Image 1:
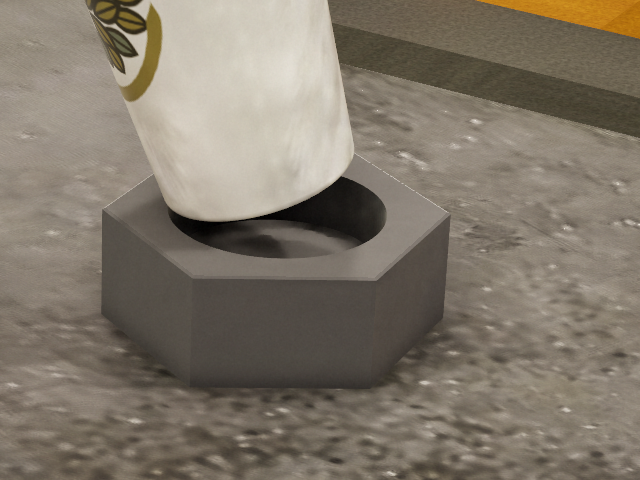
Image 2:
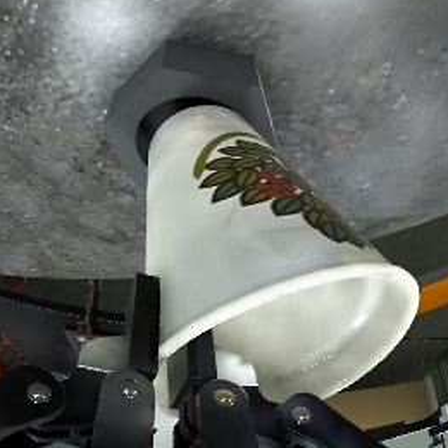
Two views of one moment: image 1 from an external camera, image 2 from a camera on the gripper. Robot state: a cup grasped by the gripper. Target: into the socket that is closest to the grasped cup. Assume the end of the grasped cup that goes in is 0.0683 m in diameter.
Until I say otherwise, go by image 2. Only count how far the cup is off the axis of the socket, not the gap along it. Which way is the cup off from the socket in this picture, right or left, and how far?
Right, 6.1 mm

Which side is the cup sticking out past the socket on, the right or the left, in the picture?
right

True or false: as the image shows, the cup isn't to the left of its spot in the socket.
True

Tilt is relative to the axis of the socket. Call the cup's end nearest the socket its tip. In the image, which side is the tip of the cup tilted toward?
Left

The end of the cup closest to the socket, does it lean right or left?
It leans left.

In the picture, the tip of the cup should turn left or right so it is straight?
right

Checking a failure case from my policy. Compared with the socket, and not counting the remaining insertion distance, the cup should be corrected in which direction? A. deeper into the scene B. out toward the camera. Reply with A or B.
A

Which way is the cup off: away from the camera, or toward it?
toward

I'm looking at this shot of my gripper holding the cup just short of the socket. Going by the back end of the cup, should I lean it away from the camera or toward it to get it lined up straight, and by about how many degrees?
Away from the camera, 13°

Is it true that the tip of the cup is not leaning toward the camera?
Yes

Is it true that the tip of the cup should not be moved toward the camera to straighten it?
No
